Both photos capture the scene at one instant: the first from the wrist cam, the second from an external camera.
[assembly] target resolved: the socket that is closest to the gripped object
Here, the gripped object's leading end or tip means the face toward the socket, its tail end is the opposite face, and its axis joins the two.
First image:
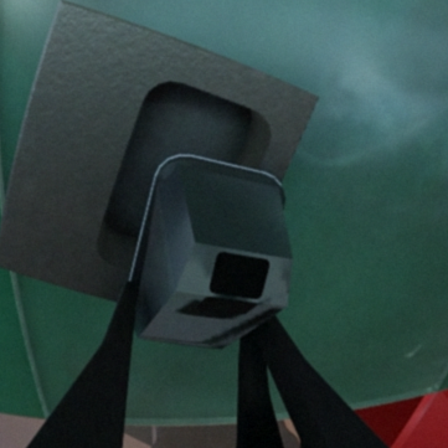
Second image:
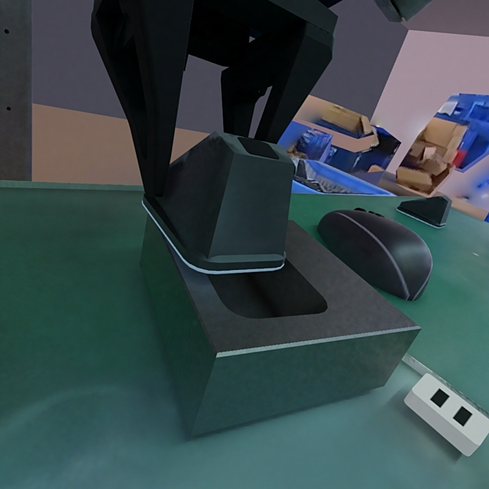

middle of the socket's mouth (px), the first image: [180, 193]
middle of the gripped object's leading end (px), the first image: [199, 252]
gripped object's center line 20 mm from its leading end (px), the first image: [206, 286]
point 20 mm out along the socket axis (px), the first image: [186, 219]
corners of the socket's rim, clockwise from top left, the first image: [153, 72], [280, 120], [203, 290], [90, 260]
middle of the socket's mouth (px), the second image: [247, 261]
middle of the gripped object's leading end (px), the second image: [207, 232]
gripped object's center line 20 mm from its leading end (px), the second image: [217, 189]
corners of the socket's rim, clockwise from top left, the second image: [176, 221], [256, 227], [337, 312], [232, 320]
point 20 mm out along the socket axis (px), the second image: [261, 219]
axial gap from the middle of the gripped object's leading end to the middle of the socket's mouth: 3.8 mm
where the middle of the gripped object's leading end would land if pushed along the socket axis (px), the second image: [205, 239]
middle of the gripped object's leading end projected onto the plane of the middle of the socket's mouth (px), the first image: [198, 247]

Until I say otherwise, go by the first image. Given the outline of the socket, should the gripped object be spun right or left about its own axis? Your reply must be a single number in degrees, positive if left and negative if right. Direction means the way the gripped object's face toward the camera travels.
-6

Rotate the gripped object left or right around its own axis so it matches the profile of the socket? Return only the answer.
right

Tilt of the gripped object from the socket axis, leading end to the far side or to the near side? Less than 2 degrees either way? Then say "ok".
ok

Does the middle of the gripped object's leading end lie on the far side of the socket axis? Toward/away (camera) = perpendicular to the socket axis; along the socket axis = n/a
yes

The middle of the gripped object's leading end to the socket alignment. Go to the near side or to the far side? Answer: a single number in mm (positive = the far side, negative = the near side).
-22.4
